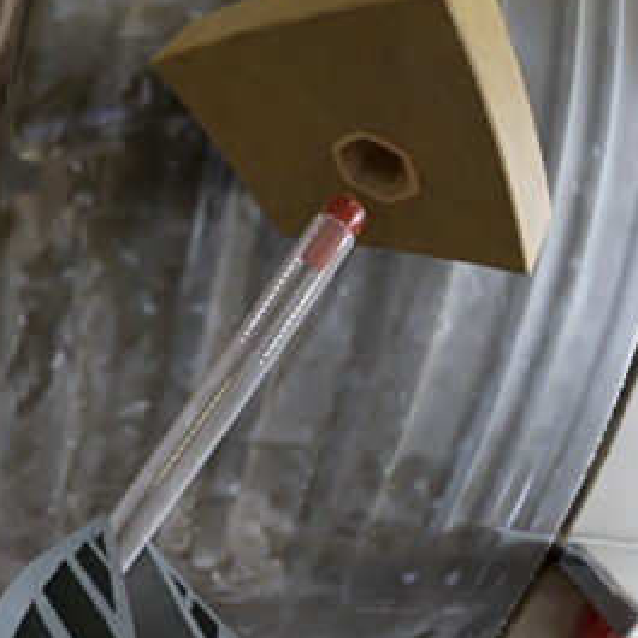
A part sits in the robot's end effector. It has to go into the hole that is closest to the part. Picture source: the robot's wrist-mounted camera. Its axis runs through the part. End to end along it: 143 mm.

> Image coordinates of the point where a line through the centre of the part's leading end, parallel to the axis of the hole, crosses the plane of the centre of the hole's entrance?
(369, 175)

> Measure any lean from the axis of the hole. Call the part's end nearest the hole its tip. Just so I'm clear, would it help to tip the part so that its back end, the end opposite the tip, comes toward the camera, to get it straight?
Yes

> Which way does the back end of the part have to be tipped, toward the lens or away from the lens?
Toward the lens

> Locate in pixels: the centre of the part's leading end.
(351, 203)

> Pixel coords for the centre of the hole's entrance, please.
(374, 168)

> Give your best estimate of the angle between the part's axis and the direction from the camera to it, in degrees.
66

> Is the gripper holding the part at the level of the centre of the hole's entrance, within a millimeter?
no

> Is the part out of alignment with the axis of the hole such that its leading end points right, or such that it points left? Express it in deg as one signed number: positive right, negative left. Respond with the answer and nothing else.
0

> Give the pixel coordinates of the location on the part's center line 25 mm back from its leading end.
(273, 319)

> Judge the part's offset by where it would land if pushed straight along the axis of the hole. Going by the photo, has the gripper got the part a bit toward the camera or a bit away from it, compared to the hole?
A bit away from the camera, 2.3 mm.

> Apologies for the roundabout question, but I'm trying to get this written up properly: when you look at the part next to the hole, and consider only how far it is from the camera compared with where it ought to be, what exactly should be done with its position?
Move it closer to the camera

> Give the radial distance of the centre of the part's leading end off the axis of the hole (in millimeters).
2.3
